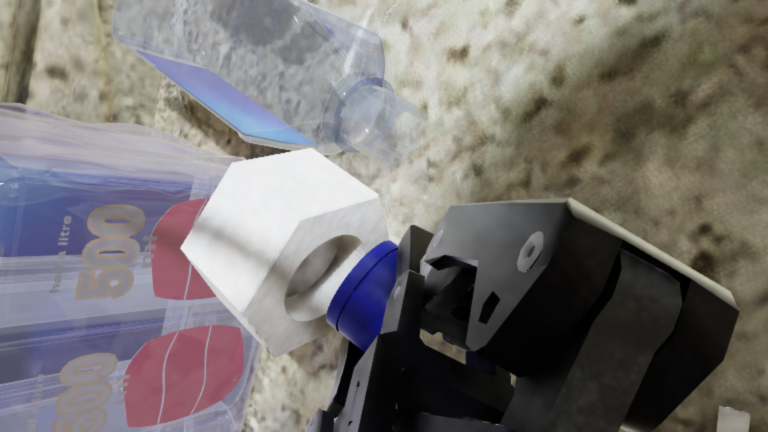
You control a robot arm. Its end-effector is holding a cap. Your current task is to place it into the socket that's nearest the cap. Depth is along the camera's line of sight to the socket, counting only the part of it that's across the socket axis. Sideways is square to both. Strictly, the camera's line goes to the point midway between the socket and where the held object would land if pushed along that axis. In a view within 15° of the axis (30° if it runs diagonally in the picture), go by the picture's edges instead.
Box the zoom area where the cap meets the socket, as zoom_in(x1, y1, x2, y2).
zoom_in(240, 110, 480, 350)
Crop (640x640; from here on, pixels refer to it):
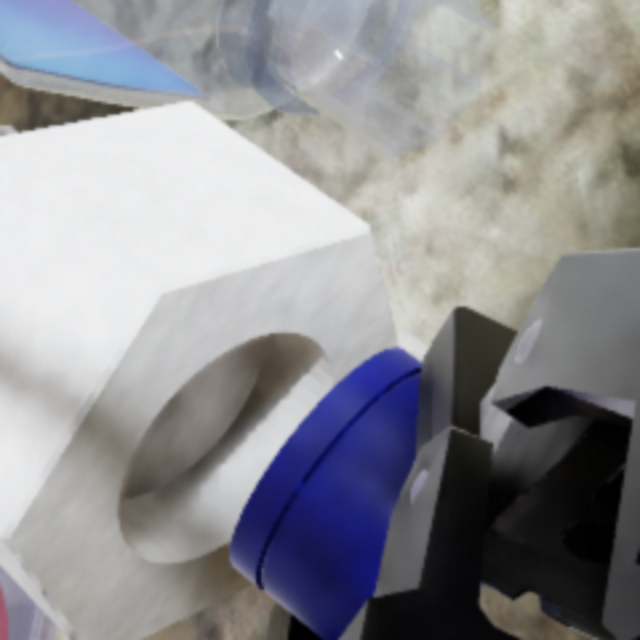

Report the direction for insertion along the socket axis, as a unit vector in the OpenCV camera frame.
[-0.69, -0.50, 0.53]

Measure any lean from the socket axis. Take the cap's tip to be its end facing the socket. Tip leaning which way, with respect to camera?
Toward the camera.

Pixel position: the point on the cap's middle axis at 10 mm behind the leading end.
(389, 511)

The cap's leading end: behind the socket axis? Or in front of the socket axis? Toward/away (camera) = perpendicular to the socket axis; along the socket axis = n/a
in front

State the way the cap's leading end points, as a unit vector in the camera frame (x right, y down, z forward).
[-0.77, -0.56, 0.30]

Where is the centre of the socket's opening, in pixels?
(231, 450)

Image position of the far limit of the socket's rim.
(284, 493)

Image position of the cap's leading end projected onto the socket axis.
(301, 511)

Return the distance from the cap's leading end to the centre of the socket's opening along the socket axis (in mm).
13.0 mm

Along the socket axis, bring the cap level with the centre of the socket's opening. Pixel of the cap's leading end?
(250, 398)

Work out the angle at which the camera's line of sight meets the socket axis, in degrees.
58°

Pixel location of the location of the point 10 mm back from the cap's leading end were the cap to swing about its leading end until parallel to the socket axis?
(382, 509)

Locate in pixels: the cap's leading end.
(322, 459)

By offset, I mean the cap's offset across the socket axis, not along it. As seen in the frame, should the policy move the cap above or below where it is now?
Below

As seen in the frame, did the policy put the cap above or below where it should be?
Above
